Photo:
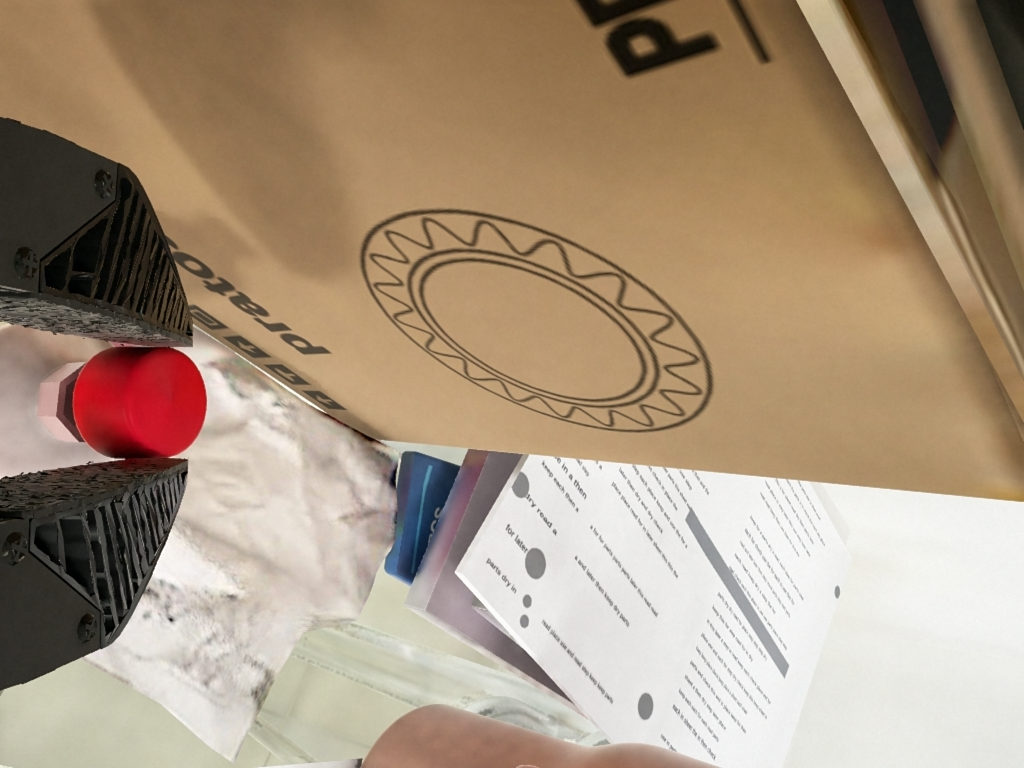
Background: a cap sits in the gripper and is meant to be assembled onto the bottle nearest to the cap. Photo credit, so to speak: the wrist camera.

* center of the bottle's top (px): (100, 402)
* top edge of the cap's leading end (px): (116, 347)
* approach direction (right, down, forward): [-0.72, 0.01, 0.69]
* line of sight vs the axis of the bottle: 21 degrees
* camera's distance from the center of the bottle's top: 21.2 cm
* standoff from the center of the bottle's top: 7.3 mm
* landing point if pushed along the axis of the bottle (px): (102, 402)

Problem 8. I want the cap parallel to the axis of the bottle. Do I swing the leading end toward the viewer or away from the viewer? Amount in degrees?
away, 22 degrees

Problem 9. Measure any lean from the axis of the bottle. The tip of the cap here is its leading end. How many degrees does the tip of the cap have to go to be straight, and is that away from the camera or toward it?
22°, away from the camera

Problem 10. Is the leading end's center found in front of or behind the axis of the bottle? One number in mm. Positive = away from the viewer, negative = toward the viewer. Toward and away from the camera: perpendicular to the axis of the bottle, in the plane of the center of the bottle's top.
0.3

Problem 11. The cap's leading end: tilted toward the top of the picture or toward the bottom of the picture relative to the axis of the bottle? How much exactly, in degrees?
down, 1 degree
